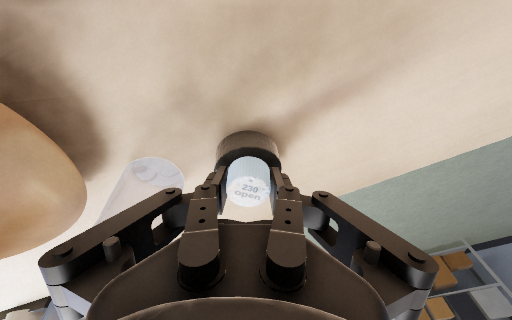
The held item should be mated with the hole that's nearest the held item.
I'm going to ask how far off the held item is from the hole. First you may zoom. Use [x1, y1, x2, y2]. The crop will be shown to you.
[190, 120, 290, 220]
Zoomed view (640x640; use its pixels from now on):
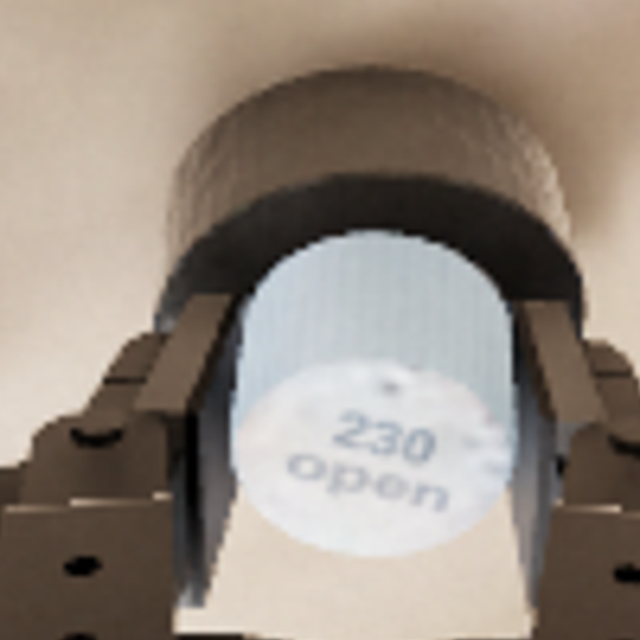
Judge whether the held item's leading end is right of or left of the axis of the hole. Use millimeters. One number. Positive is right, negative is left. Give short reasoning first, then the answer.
Leading end at (378, 337), hole at (373, 339)
Gap along the axis ≈ 3.7 mm
Pushed straight in, it lands at (376, 317)
Its miss has a component of 4.4 px right
Scale that way ≈ 7.64 px/mm
Offset = 4.4 / 7.64 = 0.6 mm
=> 0.6
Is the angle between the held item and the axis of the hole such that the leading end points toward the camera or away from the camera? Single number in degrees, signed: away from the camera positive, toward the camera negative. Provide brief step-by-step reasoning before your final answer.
Leading end at (378, 337)
20 mm back along its center line: (373, 449)
If it were straight, that would be at (389, 464)
The difference has a component of 14.4 px toward the camera
At about 5.3 px/mm, that's 14.4 / 5.3 = 2.7 mm
Its tail end leans asin(2.7 / 20) = 8° that way, so its leading end points away from the camera
=> 8
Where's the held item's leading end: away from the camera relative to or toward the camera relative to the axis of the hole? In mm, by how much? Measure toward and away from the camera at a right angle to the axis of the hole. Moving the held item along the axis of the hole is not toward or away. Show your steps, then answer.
Leading end at (378, 337), hole at (373, 339)
Gap along the axis ≈ 3.7 mm
Pushed straight in, it lands at (376, 317)
Its miss has a component of 22.1 px toward the camera
Scale that way ≈ 5.22 px/mm
Offset = 22.1 / 5.22 = 4.2 mm
=> Toward, 4.2 mm
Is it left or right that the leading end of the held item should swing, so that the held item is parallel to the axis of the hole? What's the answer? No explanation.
Left
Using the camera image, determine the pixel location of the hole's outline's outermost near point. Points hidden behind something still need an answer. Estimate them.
(364, 238)
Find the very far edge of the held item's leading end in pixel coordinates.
(385, 434)
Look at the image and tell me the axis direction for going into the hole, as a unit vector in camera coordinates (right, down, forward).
[-0.09, -0.69, 0.72]
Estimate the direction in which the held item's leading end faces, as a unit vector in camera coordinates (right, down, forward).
[0.00, -0.59, 0.81]
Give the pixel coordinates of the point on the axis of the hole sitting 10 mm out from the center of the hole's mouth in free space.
(379, 397)
